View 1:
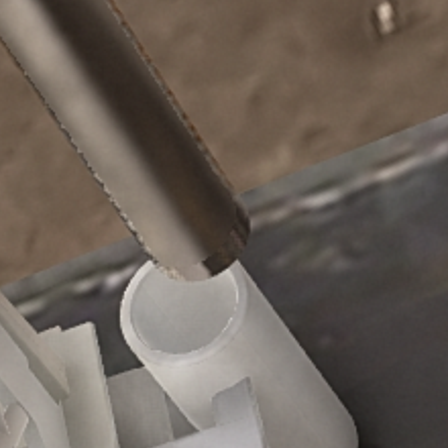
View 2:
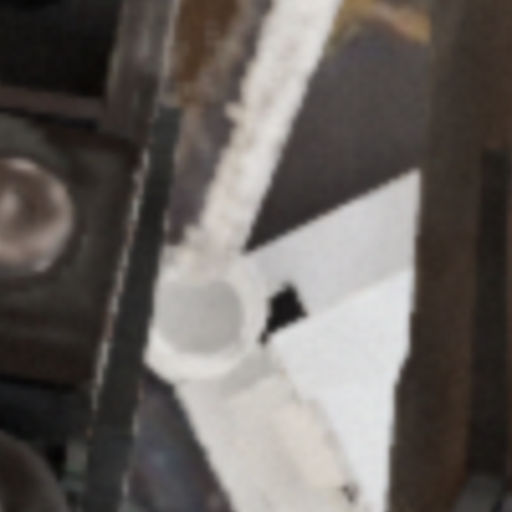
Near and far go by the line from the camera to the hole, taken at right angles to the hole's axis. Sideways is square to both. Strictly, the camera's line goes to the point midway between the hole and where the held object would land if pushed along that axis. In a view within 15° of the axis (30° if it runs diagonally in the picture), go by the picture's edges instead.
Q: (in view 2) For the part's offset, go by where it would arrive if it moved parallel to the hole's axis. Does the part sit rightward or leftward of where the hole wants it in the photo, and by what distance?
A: Leftward, 2.4 mm

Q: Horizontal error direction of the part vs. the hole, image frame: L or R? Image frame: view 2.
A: L

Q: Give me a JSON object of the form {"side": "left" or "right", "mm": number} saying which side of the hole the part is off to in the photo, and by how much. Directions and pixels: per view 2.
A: {"side": "left", "mm": 2.4}

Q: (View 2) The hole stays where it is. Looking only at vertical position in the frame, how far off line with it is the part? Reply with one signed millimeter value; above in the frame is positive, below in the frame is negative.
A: +8.9 mm

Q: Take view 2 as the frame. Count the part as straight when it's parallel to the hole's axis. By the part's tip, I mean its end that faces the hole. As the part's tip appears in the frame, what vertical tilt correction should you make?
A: Tip tilted up

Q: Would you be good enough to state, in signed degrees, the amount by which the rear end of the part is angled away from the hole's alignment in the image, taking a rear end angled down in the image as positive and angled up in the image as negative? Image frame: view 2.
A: -2.1°
